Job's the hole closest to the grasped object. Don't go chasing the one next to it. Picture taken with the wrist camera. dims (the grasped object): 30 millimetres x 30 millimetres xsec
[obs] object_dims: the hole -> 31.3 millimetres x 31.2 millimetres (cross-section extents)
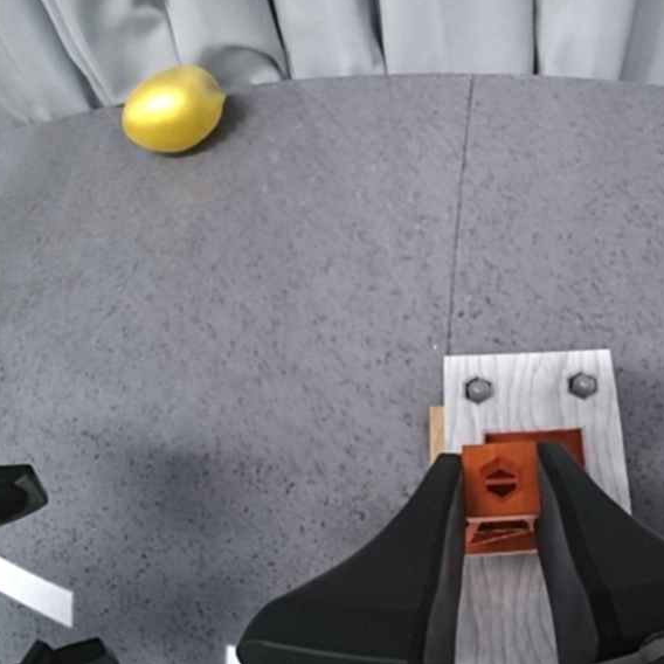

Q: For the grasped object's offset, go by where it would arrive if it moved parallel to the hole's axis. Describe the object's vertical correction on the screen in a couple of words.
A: Move it up
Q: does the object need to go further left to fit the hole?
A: no
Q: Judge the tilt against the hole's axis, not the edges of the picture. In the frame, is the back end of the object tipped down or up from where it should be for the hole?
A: up
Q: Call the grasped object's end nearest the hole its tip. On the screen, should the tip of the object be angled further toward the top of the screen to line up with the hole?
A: Yes
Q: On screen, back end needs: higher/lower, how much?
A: Lower, 2°
